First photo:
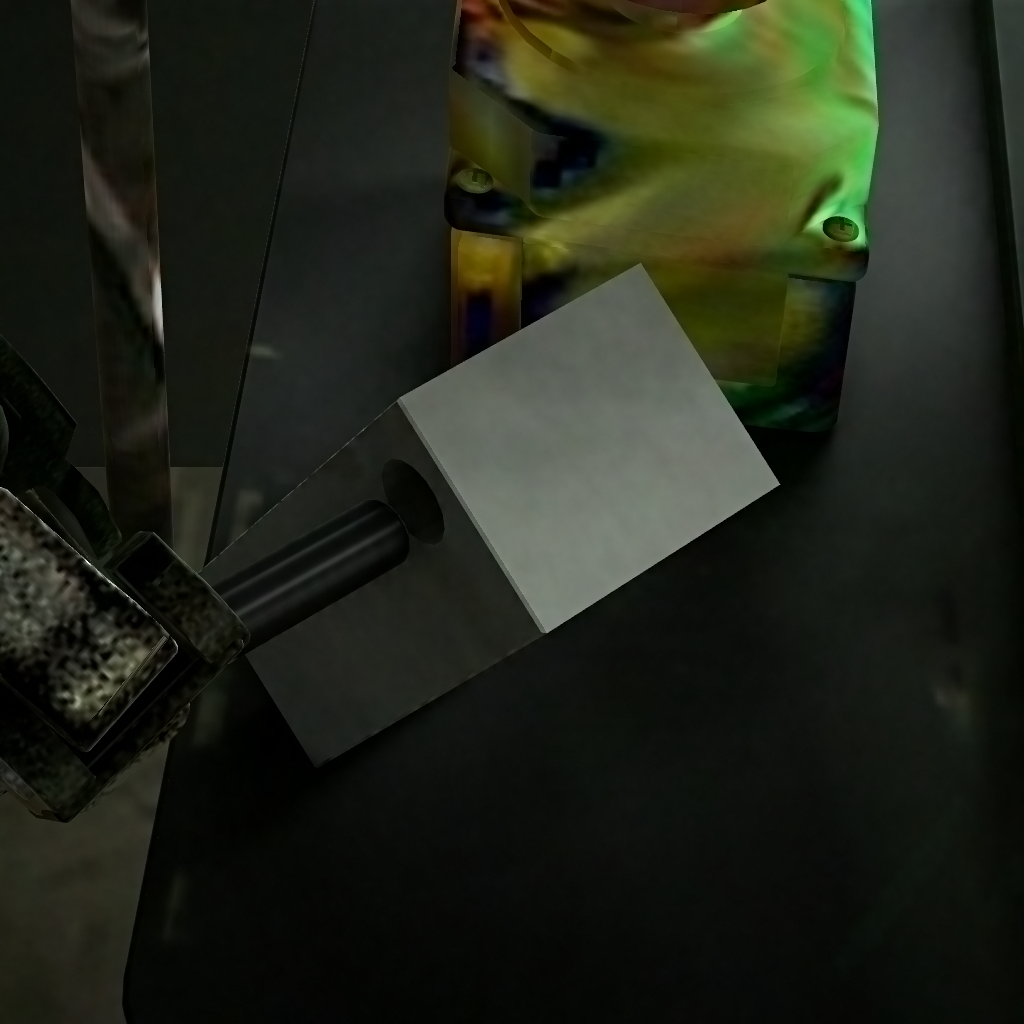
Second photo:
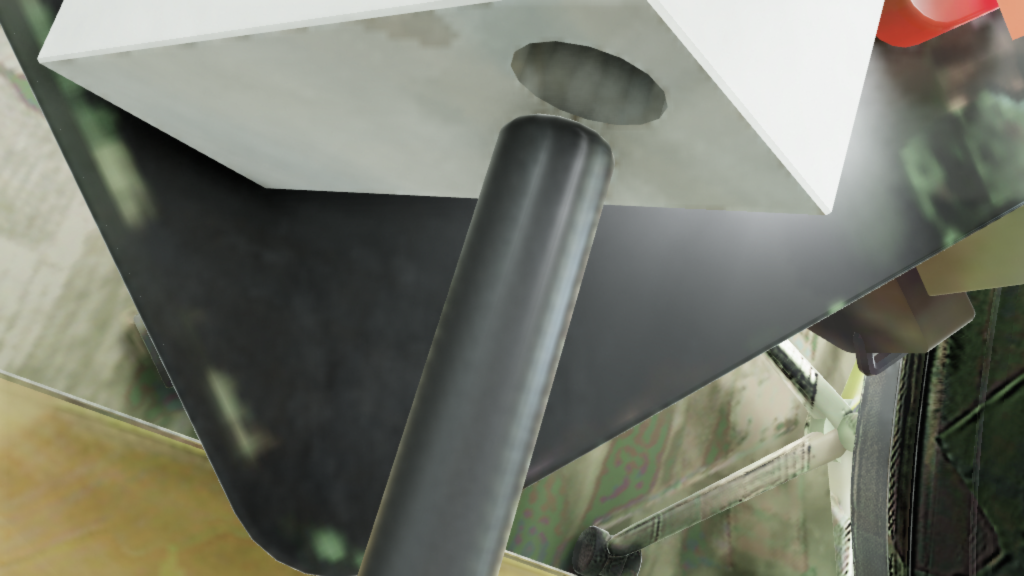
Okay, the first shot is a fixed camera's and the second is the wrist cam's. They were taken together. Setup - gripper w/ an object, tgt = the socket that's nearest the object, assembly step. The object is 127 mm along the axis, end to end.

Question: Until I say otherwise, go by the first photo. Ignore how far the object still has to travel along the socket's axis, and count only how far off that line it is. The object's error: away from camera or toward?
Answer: Away from the camera.
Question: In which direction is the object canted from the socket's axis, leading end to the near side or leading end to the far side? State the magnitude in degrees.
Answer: 2 deg to the far side
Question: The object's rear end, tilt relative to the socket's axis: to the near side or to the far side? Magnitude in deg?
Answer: 2 deg to the near side
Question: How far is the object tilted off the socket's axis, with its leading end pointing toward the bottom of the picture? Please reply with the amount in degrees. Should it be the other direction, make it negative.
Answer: 1
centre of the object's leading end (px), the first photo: (391, 527)
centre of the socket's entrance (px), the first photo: (412, 501)
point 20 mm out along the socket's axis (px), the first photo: (306, 564)
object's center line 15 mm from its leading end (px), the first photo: (312, 572)
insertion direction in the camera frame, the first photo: [0.74, -0.45, 0.49]
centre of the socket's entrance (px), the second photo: (588, 86)
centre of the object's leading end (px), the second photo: (561, 134)
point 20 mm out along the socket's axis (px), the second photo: (519, 300)
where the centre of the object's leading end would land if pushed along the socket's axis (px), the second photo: (574, 95)
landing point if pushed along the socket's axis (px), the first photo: (411, 515)
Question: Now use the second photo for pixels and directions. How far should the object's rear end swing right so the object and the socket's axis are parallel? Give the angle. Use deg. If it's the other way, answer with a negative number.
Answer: -1
